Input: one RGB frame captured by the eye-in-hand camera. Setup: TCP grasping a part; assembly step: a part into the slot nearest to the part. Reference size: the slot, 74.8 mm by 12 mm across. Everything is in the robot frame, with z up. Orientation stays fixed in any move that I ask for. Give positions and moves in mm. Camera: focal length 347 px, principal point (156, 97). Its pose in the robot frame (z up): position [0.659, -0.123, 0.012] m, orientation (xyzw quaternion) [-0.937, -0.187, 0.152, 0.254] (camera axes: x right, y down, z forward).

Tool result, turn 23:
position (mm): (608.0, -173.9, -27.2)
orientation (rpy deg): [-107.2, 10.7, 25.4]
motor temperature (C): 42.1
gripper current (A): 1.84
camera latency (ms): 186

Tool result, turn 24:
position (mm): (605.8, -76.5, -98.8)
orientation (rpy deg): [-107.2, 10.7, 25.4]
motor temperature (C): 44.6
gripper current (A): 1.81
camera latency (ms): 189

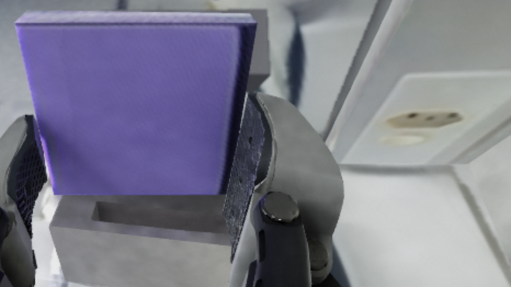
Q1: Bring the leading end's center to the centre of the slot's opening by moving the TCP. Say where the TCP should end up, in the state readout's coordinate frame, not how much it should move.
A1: (611.2, -78.9, -135.0)

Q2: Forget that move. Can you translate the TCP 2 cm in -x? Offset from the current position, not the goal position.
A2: (-20.0, 0.0, 0.0)

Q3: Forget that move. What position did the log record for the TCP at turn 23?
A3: (608.0, -173.9, -27.2)
